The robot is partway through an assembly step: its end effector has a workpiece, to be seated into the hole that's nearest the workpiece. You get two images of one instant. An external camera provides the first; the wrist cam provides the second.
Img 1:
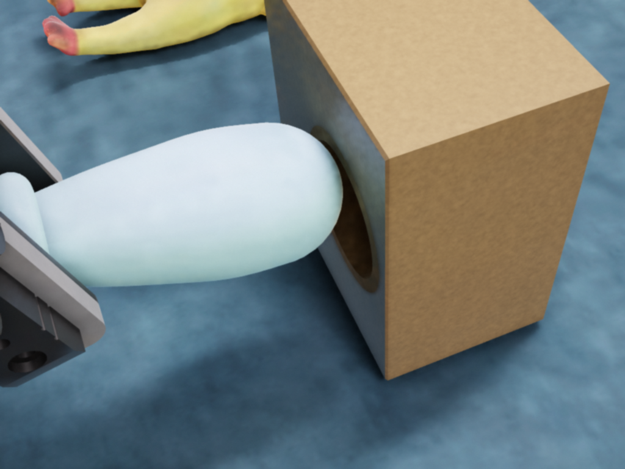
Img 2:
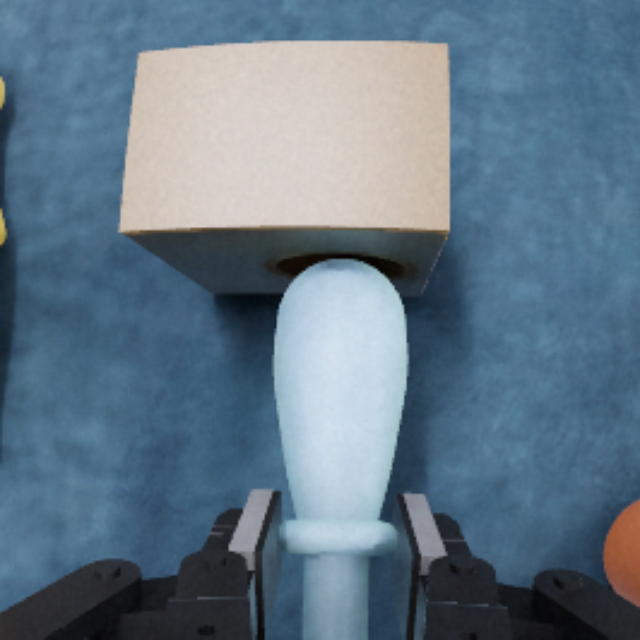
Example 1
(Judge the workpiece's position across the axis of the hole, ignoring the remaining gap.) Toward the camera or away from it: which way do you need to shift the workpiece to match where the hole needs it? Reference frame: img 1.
Away

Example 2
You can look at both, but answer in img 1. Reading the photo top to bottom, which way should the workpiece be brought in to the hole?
Toward the bottom

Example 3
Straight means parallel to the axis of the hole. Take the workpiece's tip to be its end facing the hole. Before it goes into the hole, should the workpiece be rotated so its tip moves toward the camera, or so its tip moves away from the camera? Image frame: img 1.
It should be rotated so its tip moves toward the camera.

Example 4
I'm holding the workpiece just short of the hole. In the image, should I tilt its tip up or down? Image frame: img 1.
Up

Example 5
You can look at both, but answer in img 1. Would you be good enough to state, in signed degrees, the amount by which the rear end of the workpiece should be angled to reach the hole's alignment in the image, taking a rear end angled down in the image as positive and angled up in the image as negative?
+6.5°
